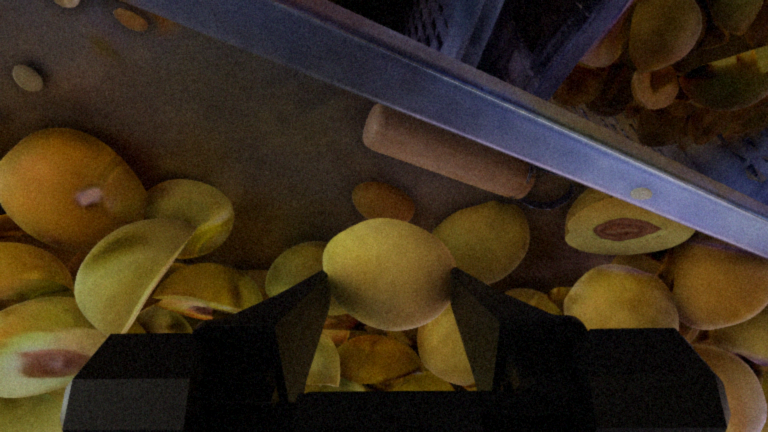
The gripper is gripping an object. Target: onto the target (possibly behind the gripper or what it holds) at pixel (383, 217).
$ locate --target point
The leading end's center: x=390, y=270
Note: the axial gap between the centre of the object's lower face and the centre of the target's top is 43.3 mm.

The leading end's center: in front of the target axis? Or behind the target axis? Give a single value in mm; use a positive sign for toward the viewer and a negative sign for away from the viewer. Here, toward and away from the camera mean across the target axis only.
6

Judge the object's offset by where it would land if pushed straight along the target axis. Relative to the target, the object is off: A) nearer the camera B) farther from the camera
A

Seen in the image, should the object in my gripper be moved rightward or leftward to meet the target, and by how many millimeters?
Leftward, 3 mm

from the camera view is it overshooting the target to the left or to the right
to the right

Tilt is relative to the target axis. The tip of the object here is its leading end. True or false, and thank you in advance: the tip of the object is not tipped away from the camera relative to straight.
False
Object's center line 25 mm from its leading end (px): x=391, y=306
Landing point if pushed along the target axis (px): x=387, y=210
